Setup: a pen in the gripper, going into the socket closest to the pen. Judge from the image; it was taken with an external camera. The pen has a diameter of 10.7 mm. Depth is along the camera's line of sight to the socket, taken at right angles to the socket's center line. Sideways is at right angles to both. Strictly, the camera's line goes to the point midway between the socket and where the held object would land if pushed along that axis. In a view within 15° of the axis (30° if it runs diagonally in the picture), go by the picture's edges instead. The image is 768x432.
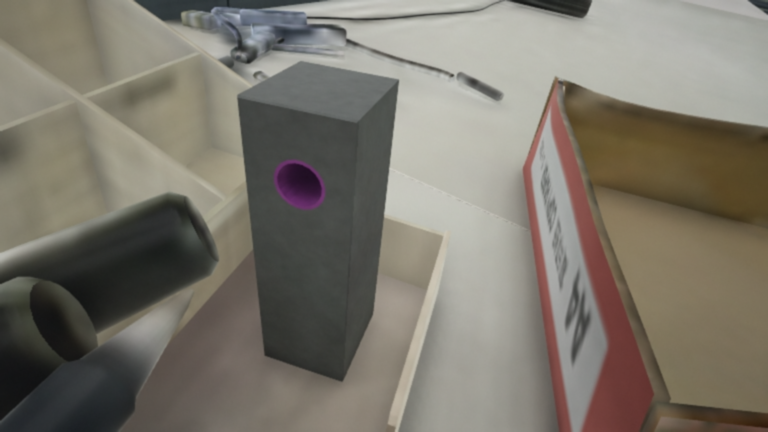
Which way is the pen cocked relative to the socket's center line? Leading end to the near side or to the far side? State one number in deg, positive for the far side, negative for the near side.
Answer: -1
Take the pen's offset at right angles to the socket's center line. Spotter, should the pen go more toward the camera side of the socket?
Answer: No
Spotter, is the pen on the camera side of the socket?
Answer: Yes
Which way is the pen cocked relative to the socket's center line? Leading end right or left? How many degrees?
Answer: Left, 1°
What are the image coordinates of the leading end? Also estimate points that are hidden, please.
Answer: (191, 290)
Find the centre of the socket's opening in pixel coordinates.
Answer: (299, 185)
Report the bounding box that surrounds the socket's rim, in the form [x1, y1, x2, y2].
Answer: [277, 163, 321, 206]
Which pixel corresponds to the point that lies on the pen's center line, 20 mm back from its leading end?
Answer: (87, 401)
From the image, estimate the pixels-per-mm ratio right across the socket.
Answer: 4.3
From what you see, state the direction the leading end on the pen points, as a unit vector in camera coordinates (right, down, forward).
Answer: [0.30, -0.55, 0.78]
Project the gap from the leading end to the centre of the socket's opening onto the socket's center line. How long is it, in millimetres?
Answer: 40.2 mm
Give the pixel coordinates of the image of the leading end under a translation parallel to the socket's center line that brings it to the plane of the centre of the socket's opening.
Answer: (303, 176)
